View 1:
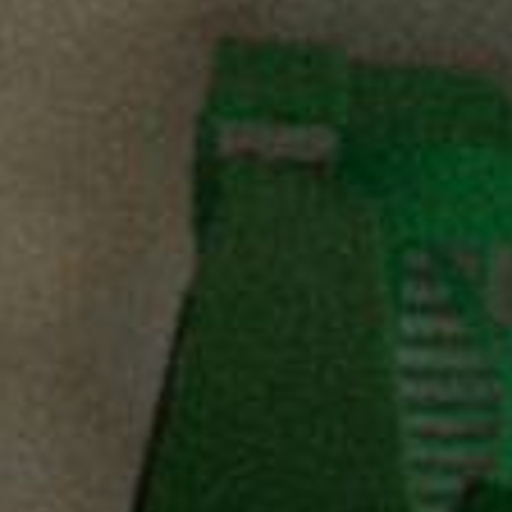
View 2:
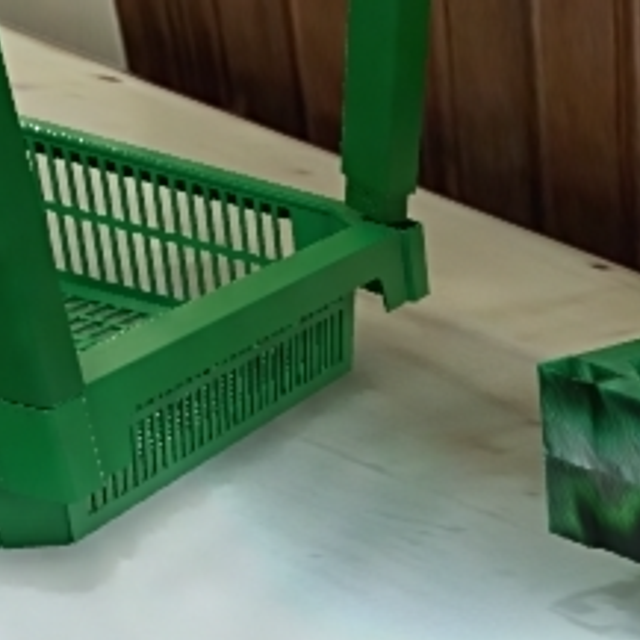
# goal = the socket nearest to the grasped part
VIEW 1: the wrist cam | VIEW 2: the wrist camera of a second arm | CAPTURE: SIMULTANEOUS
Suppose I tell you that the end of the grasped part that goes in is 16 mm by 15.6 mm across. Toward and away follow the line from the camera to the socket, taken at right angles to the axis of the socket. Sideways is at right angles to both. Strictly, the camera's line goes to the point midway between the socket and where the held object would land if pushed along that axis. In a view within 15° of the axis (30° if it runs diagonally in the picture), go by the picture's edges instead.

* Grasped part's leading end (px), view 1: (283, 224)
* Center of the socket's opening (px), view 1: (269, 183)
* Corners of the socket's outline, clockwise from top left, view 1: (206, 118), (338, 126), (329, 246), (201, 238)
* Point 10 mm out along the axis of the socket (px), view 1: (266, 218)
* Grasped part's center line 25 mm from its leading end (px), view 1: (279, 284)
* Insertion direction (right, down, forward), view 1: [0.03, -0.32, 0.95]
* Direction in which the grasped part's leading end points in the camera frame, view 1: [0.02, -0.13, 0.99]
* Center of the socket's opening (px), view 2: (389, 220)
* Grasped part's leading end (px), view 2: (375, 212)
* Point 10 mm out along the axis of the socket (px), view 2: (386, 191)
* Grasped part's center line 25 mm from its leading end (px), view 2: (379, 144)
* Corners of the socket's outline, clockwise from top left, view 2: (359, 218), (376, 210), (419, 222), (403, 230)
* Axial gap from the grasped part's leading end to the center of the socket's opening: 2.0 mm
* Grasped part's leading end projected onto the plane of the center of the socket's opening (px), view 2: (375, 218)
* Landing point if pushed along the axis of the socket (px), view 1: (283, 216)
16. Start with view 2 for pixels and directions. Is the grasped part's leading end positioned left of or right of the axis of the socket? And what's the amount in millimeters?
4.9 mm left
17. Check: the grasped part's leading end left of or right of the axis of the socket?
Left
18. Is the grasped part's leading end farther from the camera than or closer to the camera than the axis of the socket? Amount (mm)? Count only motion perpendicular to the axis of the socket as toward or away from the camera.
0.2 mm closer
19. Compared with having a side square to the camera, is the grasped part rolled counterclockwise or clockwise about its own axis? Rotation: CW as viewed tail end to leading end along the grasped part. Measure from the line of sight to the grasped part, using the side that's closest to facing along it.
Clockwise
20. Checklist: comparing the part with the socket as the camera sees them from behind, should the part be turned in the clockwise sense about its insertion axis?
No
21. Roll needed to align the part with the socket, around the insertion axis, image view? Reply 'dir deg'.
ccw 13.7
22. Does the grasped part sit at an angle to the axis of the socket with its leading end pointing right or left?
Left
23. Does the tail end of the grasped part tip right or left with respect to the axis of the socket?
Right
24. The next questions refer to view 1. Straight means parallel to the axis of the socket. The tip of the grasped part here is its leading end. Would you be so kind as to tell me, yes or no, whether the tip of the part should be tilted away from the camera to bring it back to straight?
No
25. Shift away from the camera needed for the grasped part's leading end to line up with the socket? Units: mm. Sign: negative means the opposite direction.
-4.4
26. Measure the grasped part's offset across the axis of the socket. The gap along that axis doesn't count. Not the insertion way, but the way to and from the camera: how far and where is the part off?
4.4 mm too far from the camera
